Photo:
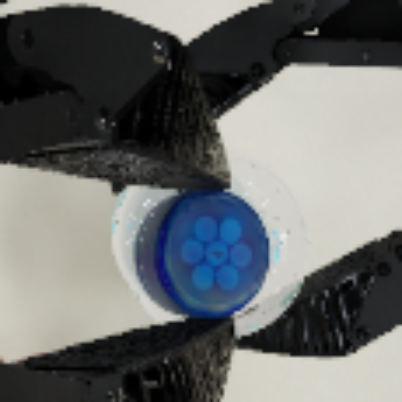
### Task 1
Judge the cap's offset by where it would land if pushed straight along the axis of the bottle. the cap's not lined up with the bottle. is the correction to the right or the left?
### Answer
to the right
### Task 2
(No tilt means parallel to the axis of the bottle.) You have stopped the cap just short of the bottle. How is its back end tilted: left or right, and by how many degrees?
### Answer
Right, 16°
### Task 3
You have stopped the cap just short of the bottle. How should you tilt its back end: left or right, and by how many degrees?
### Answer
Left, 16°
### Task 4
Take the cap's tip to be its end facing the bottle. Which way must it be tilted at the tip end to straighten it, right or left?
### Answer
right
